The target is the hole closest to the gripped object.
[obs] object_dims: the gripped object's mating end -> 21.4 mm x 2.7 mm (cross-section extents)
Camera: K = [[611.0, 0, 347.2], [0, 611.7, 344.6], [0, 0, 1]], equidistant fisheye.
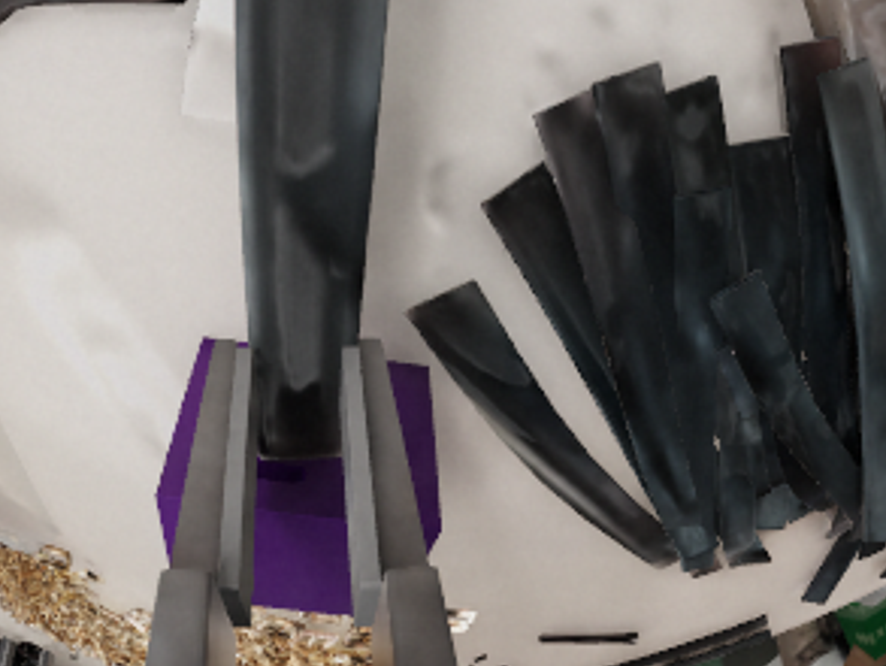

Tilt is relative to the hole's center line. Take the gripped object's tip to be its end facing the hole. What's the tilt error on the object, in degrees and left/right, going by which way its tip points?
5° right
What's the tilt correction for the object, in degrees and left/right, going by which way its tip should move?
5° left
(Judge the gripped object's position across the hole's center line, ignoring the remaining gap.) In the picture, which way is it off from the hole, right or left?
right
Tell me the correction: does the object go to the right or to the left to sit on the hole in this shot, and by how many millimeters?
To the left, 10 millimeters
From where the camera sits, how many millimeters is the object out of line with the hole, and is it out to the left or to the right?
10 mm, to the right
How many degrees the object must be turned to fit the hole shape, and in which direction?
7° clockwise
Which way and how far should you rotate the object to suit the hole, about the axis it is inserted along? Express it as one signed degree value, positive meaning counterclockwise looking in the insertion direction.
-7°
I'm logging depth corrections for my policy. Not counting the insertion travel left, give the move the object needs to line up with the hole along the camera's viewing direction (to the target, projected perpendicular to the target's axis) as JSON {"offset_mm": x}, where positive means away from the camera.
{"offset_mm": -2}
